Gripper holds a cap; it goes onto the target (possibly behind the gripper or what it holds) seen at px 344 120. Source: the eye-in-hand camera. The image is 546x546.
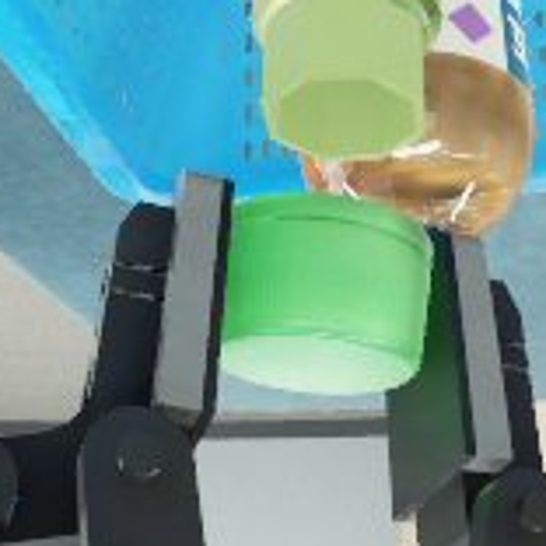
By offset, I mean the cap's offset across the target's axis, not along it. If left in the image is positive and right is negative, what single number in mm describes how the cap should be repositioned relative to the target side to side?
-2.7 mm
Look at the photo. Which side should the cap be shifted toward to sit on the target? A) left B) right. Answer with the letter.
B
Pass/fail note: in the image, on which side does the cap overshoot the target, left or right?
Left
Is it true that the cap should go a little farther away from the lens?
No
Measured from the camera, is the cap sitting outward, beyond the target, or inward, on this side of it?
Outward
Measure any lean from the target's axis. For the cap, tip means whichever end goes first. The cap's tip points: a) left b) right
b
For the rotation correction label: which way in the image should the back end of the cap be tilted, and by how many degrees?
Right, 3.5°
